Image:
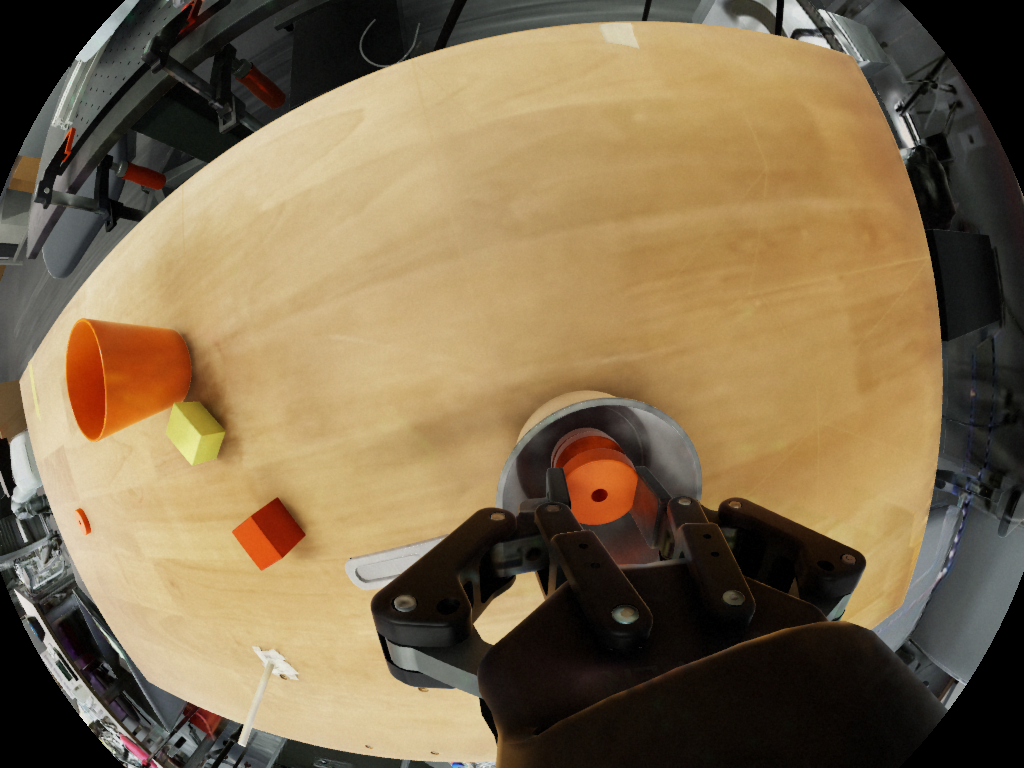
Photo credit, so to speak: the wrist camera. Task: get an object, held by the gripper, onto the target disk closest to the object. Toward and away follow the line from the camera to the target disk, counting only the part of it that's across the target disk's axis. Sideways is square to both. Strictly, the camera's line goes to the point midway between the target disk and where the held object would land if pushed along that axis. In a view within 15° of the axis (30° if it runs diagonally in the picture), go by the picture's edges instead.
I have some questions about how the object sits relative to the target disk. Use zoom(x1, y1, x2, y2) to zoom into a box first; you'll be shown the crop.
zoom(550, 430, 680, 560)
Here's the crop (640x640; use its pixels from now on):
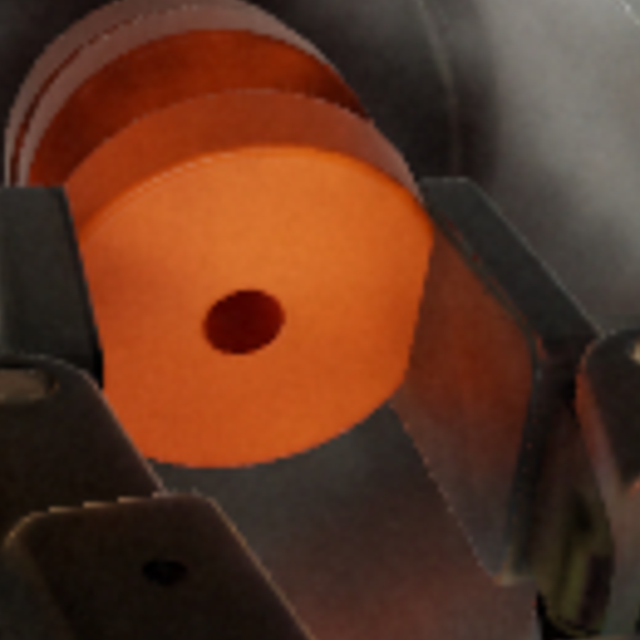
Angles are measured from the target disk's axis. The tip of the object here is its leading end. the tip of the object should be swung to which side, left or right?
left
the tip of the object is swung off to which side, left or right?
right
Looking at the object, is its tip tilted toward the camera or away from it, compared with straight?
toward
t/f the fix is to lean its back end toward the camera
true
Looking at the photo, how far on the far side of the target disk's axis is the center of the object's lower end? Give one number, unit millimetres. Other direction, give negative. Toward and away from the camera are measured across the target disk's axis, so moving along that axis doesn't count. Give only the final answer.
-0.2
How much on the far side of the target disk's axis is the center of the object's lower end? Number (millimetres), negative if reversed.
-0.2
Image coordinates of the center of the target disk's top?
(208, 208)
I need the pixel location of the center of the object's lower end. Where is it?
(229, 254)
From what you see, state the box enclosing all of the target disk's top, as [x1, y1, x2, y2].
[26, 32, 385, 371]
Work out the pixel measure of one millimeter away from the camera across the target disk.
9.1
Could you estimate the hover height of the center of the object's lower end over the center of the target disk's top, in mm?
12.4 mm
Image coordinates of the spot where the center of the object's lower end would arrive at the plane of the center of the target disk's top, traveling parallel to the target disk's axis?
(207, 207)
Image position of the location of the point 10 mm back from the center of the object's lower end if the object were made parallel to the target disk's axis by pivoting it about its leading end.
(249, 297)
